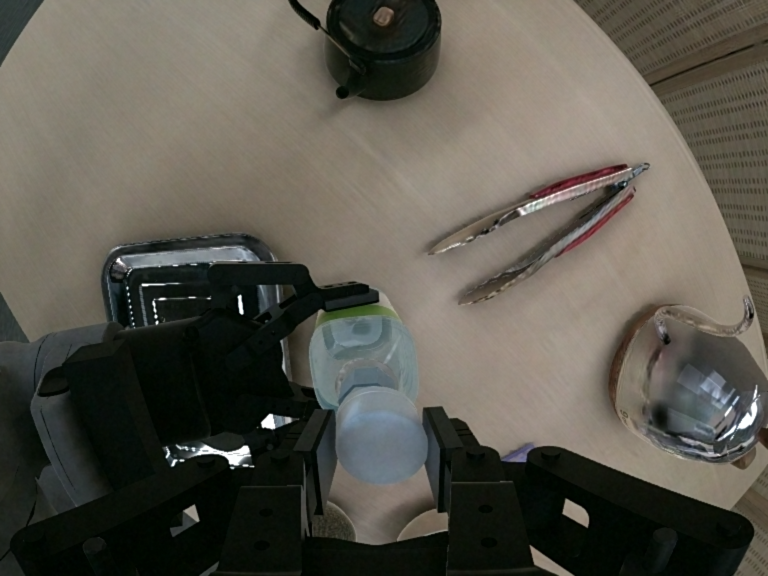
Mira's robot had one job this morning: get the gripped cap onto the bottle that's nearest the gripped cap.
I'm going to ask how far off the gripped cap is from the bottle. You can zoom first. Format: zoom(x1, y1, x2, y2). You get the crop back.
zoom(290, 300, 460, 470)
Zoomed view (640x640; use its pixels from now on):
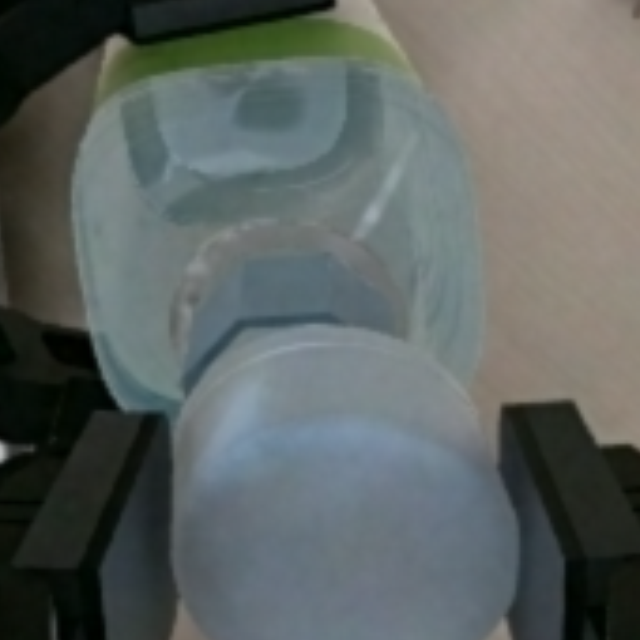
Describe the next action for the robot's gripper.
Move the gripped cap 0.0041 m left and 0.0071 m away from the camera. Then push it straight on.
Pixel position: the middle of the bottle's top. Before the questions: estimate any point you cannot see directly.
(293, 410)
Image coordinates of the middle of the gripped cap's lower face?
(329, 463)
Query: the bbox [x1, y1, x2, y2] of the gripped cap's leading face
[171, 324, 486, 587]
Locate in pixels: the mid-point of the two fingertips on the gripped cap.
(335, 526)
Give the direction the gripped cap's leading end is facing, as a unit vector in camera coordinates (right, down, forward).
[-0.01, -0.16, 0.99]
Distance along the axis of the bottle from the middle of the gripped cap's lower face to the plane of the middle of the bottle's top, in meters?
0.0229 m
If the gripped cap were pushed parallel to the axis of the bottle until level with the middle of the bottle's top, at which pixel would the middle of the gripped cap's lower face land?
(328, 359)
